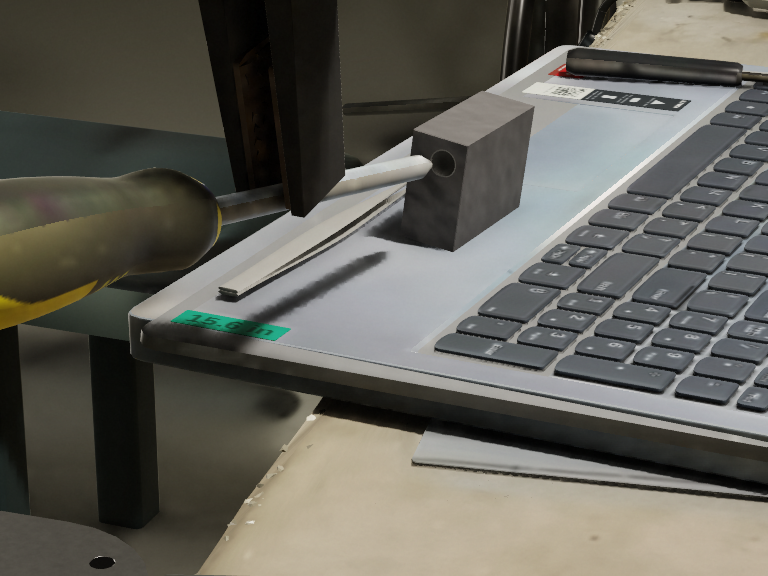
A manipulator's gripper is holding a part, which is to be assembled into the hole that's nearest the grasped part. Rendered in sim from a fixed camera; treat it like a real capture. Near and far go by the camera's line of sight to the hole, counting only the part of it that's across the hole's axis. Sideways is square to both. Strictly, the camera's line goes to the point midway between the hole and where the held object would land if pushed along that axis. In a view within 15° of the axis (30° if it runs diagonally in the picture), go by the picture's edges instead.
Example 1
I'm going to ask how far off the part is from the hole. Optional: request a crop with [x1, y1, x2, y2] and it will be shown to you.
[360, 130, 460, 230]
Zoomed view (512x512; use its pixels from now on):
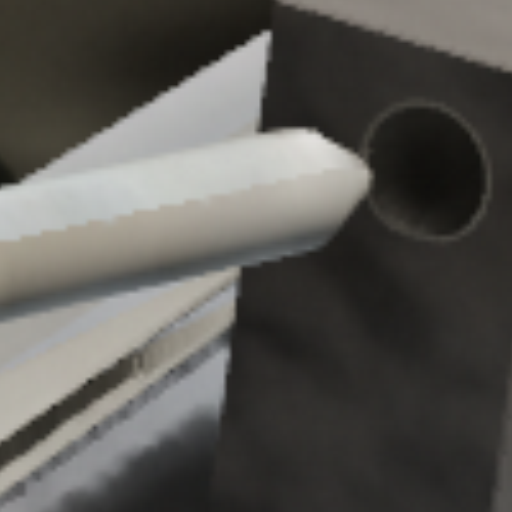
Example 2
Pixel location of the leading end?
(357, 177)
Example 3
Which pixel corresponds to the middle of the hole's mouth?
(424, 172)
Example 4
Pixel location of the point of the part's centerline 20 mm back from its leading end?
(215, 208)
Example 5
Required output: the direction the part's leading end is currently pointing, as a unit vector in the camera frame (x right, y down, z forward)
[0.46, -0.15, 0.88]
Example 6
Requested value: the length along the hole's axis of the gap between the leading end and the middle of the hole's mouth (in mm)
9.8
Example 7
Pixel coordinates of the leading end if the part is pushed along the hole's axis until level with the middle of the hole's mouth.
(427, 135)
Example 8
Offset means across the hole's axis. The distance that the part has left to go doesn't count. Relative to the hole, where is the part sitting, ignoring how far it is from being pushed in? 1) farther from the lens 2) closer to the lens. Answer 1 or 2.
2
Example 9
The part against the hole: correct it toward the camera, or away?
away
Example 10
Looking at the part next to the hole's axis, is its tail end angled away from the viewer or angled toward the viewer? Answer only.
toward
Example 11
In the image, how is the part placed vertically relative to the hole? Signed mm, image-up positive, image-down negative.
+2.0 mm
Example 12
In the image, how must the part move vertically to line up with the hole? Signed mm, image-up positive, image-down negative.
-2.0 mm
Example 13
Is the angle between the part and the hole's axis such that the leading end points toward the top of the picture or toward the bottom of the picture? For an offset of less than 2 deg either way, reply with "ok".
down
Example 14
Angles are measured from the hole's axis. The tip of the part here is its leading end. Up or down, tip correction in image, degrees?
Up 8°
